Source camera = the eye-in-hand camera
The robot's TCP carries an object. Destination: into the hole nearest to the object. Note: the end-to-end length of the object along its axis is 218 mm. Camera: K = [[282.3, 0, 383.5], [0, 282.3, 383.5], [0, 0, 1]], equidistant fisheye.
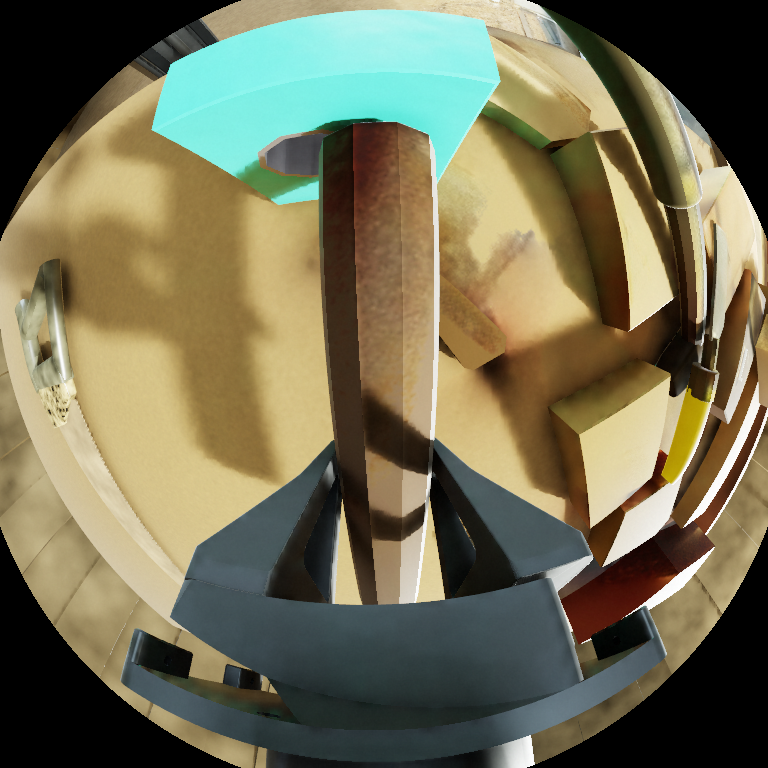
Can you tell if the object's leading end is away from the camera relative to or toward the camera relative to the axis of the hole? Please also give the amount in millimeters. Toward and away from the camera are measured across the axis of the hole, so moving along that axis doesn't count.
toward, 14 mm
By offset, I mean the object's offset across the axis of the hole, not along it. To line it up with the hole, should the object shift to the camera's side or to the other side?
the other side
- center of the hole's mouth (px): (315, 157)
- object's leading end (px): (376, 147)
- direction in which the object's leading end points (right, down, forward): [-0.02, -0.94, -0.34]
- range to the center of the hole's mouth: 11.2 cm
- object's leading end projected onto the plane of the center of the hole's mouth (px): (376, 138)
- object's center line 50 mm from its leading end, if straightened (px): (379, 299)
